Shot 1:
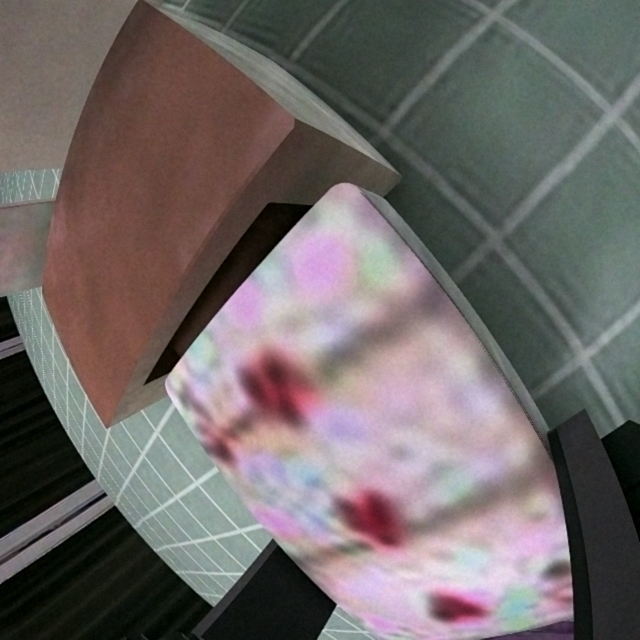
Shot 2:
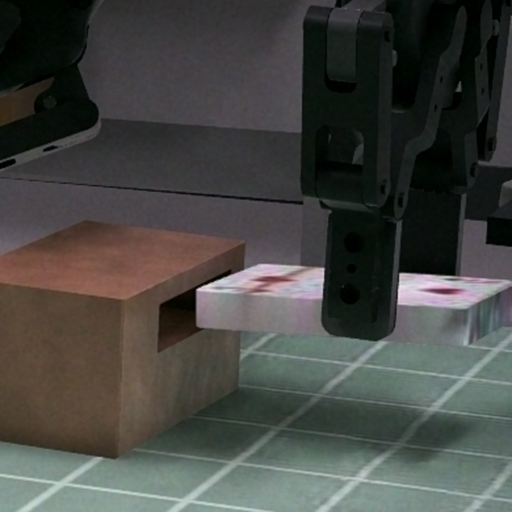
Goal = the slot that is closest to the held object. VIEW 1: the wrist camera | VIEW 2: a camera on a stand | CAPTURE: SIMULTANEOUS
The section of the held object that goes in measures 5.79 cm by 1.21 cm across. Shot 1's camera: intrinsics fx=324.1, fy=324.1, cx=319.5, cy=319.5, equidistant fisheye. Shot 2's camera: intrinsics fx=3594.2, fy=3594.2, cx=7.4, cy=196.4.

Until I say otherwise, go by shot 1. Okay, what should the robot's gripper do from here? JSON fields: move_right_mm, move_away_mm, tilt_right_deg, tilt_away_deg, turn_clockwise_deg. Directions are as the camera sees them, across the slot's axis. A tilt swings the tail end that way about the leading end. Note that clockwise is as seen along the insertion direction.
{"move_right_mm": -6.5, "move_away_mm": 11.1, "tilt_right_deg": 2, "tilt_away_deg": 3, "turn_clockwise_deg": -2}
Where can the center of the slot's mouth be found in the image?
(209, 312)
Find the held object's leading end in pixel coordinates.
(243, 301)
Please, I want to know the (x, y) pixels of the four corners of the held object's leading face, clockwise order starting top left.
(336, 173), (369, 189), (200, 367), (161, 383)
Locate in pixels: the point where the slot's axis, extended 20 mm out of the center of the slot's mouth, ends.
(264, 388)
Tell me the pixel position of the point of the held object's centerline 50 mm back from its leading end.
(406, 522)
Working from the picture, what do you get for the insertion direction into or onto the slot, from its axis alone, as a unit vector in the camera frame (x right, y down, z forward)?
[-0.61, -0.79, 0.08]
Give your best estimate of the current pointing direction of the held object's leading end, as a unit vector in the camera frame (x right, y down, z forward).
[-0.59, -0.80, 0.14]
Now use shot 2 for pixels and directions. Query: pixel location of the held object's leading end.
(226, 294)
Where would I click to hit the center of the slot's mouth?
(195, 310)
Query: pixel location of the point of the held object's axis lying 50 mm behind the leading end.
(373, 305)
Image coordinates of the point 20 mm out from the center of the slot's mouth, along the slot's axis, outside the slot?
(253, 318)
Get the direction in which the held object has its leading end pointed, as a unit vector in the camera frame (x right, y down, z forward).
[-0.91, -0.06, 0.41]
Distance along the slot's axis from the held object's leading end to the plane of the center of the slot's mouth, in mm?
6 mm
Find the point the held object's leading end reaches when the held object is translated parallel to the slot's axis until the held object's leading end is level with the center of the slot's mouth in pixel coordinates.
(210, 292)
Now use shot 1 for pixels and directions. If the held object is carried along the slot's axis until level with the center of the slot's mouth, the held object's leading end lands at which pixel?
(225, 277)
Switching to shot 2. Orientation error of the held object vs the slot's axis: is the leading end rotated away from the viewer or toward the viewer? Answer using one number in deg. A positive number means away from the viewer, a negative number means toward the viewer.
+0.5
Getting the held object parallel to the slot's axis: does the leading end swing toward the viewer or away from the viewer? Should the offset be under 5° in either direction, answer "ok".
ok
